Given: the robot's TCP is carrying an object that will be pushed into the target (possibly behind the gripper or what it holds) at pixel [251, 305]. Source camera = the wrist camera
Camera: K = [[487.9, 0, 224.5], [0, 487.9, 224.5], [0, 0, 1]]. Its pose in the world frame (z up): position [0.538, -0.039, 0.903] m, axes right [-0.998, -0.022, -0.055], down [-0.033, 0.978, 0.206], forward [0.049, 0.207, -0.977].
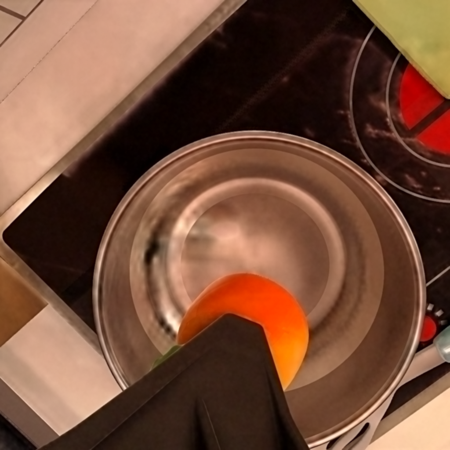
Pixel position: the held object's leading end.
(253, 322)

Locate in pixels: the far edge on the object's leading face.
(256, 370)

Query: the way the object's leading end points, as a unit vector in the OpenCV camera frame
[0.39, -0.33, 0.86]

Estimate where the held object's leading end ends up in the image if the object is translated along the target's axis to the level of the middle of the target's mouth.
(253, 308)

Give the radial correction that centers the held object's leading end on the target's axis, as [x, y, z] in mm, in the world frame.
[0.7, -0.8, 0.0]

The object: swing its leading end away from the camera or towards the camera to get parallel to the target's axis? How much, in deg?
8° away

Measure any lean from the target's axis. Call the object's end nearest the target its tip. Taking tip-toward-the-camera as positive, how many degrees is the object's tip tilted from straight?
8 degrees

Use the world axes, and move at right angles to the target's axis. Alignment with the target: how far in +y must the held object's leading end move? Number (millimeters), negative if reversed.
-1

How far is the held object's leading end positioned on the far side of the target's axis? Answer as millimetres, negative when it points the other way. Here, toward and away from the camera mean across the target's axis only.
+1

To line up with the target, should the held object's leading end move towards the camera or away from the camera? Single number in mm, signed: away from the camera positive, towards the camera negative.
-1

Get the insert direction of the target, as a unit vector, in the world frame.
[0.00, 0.00, -1.00]
